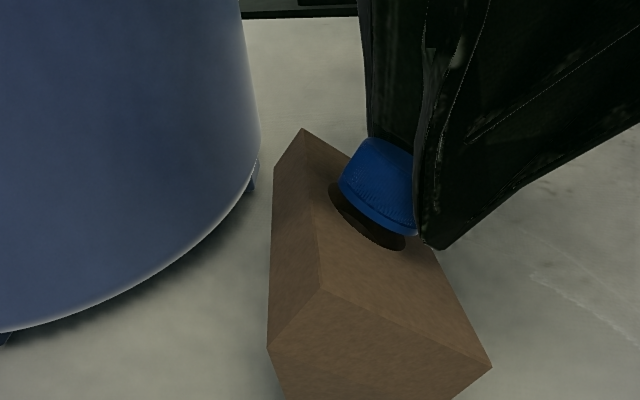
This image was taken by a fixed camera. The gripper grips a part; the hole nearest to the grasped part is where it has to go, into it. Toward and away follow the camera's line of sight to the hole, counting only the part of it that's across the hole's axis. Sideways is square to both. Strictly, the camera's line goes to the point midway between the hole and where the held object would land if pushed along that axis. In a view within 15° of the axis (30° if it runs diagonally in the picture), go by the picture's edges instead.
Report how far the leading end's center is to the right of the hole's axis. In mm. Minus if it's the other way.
0.5

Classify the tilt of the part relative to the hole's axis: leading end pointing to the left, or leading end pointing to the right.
right

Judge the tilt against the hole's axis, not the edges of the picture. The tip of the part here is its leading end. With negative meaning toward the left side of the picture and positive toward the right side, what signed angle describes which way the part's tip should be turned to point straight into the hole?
-5°
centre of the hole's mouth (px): (367, 214)
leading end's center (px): (378, 204)
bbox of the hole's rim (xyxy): [327, 182, 405, 251]
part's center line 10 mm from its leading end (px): (397, 177)
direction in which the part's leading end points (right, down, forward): [-0.49, 0.78, 0.38]
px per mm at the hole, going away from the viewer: 1.1
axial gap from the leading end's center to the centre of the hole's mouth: 4.9 mm
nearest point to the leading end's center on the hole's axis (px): (377, 203)
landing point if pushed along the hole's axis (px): (368, 215)
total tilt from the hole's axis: 5 degrees
